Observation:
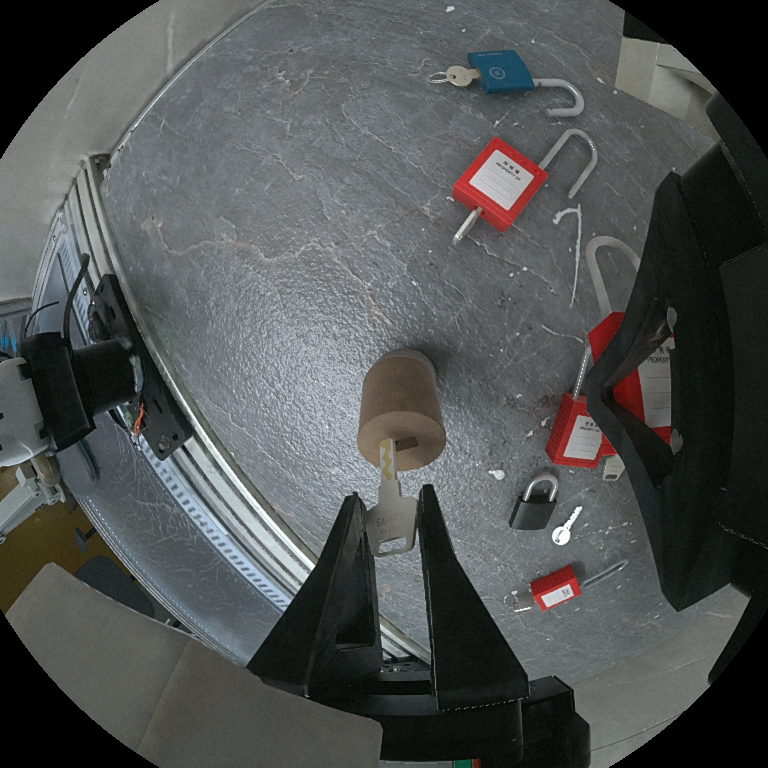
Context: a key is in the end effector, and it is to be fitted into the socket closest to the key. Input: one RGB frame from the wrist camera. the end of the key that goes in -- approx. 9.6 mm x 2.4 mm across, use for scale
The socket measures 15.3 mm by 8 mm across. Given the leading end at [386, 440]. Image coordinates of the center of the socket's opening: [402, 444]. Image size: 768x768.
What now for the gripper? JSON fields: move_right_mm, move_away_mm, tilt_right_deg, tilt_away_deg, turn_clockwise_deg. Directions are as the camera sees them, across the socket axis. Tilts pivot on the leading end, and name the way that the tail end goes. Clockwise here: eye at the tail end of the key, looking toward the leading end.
{"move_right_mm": 7.1, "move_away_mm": 9.4, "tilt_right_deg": -2, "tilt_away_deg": -5, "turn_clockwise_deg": 11}
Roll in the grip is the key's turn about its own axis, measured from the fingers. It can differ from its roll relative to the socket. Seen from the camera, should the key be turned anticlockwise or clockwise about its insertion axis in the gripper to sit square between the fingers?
Clockwise
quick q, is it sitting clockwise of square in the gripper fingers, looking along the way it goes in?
no
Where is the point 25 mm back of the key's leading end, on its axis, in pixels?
[389, 489]
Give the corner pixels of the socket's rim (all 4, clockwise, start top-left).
[384, 443], [414, 435], [419, 445], [390, 453]
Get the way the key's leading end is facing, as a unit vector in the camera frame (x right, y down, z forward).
[-0.03, -0.66, 0.75]
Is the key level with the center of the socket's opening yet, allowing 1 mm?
No
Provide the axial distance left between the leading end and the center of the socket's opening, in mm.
6
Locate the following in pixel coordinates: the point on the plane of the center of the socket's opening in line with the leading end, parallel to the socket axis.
[386, 431]
